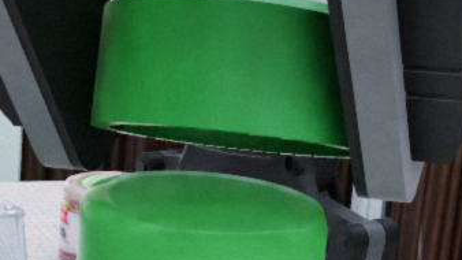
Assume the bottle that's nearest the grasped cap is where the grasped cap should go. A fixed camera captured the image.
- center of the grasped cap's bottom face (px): [236, 141]
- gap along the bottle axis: 0.78 cm
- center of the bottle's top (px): [207, 199]
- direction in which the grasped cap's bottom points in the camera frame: [-0.11, 0.99, -0.03]
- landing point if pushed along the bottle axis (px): [231, 196]
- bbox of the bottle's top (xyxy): [84, 170, 325, 235]

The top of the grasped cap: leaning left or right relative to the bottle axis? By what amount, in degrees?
right, 1°

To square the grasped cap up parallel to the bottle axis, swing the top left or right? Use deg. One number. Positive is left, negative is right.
1

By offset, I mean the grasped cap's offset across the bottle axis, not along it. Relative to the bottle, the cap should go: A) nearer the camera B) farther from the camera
A

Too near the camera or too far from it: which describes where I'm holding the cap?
Too far from it.

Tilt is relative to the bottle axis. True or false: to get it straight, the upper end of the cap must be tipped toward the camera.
True

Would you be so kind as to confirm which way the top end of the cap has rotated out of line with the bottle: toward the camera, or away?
Away
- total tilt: 15°
